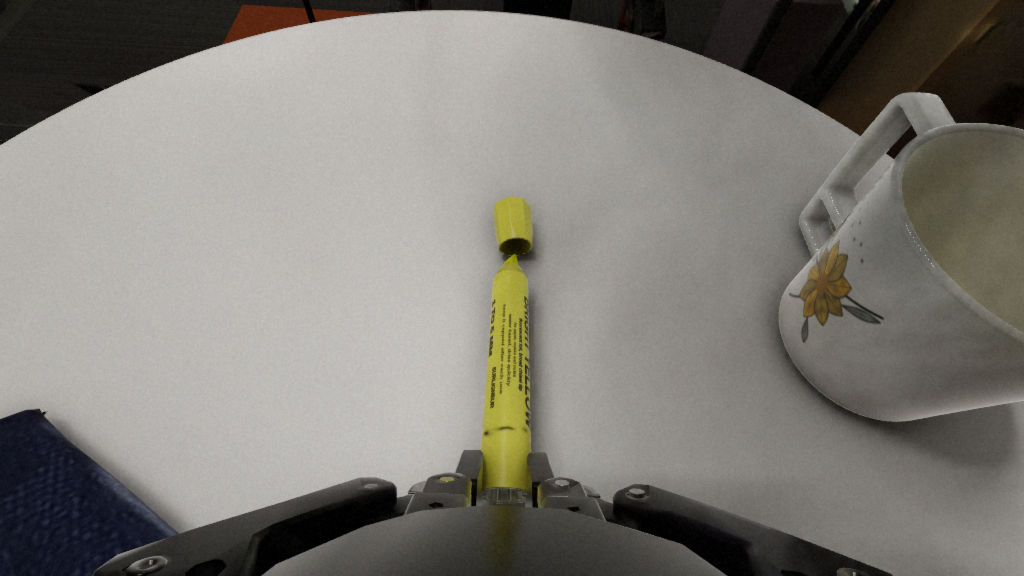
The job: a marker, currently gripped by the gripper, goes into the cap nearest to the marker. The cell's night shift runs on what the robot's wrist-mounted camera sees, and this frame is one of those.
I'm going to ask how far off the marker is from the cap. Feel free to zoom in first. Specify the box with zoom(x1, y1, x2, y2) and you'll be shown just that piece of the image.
zoom(450, 210, 560, 320)
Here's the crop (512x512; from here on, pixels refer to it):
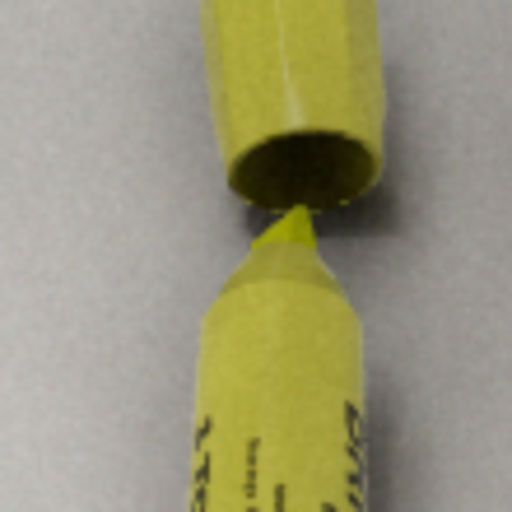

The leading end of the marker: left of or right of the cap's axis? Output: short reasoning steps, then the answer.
Leading end at (288, 212), cap at (304, 173)
Gap along the axis ≈ 4.5 mm
Pushed straight in, it lands at (285, 175)
Its miss has a component of 19.7 px left
Scale that way ≈ 9.73 px/mm
Offset = 19.7 / 9.73 = 2.0 mm
Answer: Left

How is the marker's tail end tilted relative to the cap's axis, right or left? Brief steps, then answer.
Leading end at (288, 212)
30 mm back along its center line: (282, 446)
If it were straight, that would be at (315, 477)
The difference has a component of 28.8 px left
At about 10.59 px/mm, that's 28.8 / 10.59 = 2.7 mm
Its tail end leans asin(2.7 / 30) = 5° that way, so its leading end points right
Answer: Left

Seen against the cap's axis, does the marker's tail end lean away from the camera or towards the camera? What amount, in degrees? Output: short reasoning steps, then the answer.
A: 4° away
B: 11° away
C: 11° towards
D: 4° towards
If it were straight, the marker would be seen about 58° from end-on
It's seen about 47° from end-on
Its tail end leans 58 - 47 = 11° towards the camera, so its leading end points away from the camera
Answer: C

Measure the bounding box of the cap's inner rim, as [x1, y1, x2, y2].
[234, 132, 375, 211]

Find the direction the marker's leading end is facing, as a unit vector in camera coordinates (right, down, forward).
[0.02, -0.77, 0.64]
